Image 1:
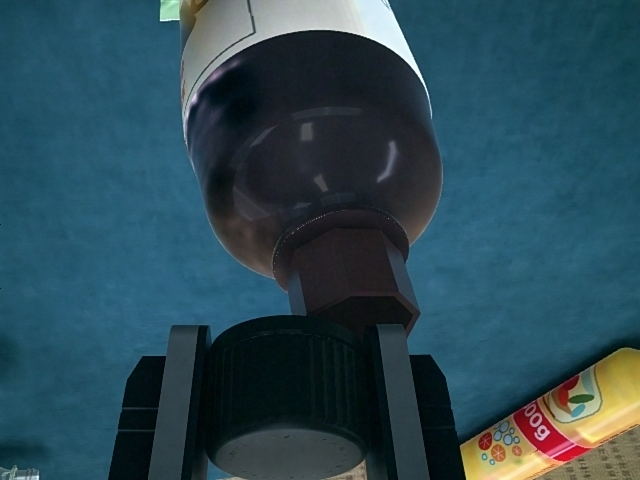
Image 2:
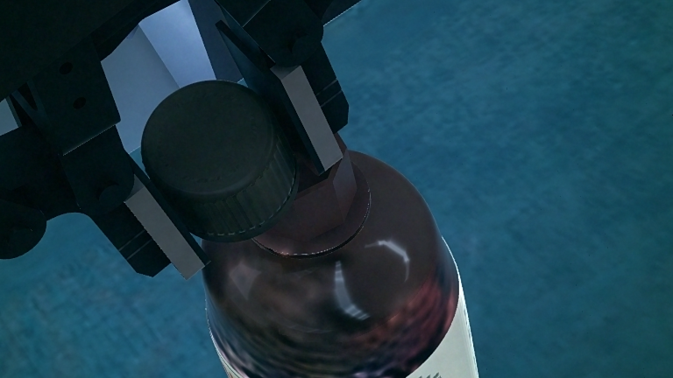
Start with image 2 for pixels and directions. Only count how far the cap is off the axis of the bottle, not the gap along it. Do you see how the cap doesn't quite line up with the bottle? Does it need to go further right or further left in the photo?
It needs to go further right.
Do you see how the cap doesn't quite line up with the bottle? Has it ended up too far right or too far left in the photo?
It's ended up too far left.
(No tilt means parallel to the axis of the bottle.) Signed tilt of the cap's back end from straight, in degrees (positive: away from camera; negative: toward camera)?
-7°
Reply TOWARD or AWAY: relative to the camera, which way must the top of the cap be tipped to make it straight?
AWAY
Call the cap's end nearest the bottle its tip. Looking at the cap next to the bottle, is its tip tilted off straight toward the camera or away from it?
Its tip is tilted off away from the camera.
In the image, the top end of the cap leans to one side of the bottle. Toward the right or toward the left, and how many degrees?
Toward the left, 5°
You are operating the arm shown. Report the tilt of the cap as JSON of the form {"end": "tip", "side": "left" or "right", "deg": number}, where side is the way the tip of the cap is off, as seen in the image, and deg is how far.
{"end": "tip", "side": "right", "deg": 5}
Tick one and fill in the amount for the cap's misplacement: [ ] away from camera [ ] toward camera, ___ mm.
Toward camera, 4.9 mm
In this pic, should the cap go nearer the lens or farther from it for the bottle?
Farther
